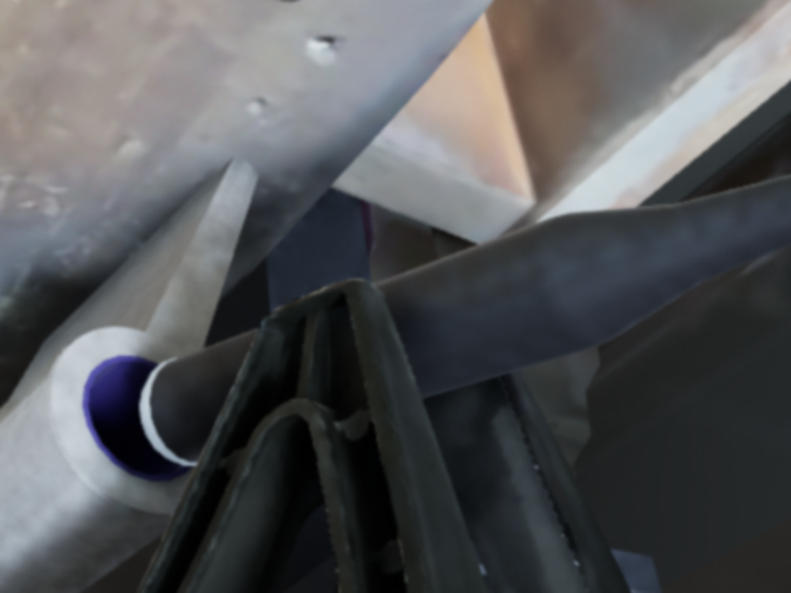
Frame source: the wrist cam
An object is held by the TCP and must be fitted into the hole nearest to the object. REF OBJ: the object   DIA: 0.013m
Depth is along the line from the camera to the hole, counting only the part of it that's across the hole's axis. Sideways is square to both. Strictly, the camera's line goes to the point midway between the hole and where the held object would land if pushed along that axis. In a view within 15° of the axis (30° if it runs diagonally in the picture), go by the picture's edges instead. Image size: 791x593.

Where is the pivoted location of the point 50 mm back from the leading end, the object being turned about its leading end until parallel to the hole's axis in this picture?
[456, 186]
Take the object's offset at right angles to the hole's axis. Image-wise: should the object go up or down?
Up
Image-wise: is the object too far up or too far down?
Too far down
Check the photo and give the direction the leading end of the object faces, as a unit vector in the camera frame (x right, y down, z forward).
[-0.75, 0.30, 0.58]
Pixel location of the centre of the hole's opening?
[144, 416]
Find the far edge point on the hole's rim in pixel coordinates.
[180, 388]
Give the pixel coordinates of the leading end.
[172, 416]
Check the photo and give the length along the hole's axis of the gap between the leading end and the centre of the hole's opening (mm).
4.4 mm
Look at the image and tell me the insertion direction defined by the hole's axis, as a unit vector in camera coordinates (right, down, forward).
[-0.65, 0.53, 0.54]
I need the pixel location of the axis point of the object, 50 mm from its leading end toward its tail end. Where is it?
[510, 302]
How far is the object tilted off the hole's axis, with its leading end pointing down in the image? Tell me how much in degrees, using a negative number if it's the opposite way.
-14
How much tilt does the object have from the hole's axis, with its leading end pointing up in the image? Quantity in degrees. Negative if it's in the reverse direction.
14
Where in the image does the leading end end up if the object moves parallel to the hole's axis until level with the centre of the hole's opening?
[152, 432]
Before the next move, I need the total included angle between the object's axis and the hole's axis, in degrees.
14°
